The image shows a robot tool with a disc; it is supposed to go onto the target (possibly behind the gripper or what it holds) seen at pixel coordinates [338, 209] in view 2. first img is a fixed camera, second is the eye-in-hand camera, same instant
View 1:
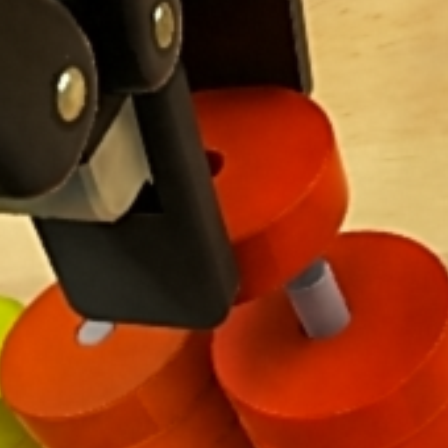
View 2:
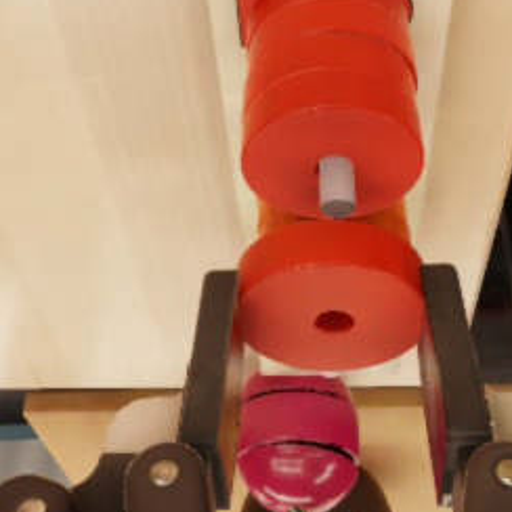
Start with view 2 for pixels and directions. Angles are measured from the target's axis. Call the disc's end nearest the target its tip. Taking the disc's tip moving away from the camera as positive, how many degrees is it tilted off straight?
4°
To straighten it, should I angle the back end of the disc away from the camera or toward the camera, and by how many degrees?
Away from the camera, 4 degrees
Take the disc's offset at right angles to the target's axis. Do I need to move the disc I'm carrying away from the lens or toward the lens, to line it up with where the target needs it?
I need to move it toward the lens.
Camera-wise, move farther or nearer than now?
Nearer
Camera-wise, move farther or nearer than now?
Nearer
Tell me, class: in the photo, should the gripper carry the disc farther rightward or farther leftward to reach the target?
It should carry it farther rightward.
